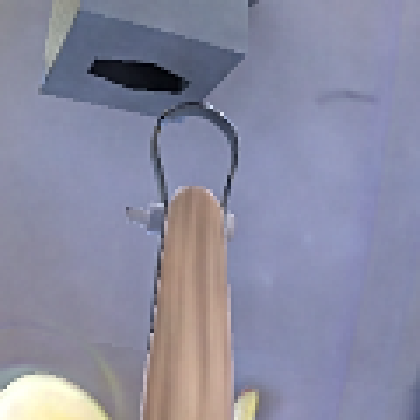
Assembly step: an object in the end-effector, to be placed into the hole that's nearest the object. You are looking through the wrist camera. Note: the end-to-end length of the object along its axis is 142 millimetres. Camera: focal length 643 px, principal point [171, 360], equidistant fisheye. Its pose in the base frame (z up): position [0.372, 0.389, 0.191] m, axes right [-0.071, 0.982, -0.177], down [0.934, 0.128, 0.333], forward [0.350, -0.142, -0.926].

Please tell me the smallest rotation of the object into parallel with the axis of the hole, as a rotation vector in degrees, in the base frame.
[-1, 8, -1]
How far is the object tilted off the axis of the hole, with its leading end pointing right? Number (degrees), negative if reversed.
1
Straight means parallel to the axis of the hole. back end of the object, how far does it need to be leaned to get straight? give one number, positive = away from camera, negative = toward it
+8°
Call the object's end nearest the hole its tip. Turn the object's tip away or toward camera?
toward
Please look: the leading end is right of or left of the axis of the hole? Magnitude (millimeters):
Right, 13.2 mm
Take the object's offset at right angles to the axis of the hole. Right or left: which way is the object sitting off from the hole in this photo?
right
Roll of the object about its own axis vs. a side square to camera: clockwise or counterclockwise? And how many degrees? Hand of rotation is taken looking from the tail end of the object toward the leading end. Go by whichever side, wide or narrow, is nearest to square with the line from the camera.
Clockwise, 10°
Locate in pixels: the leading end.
[197, 107]
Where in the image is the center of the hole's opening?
[139, 76]
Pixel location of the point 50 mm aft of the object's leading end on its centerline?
[189, 315]
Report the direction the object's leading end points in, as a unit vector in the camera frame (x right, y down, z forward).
[0.04, -0.96, 0.27]
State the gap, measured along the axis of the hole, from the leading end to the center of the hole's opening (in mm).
8.2 mm
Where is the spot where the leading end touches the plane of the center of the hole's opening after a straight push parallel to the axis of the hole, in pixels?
[197, 77]
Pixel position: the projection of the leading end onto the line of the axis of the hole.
[137, 105]
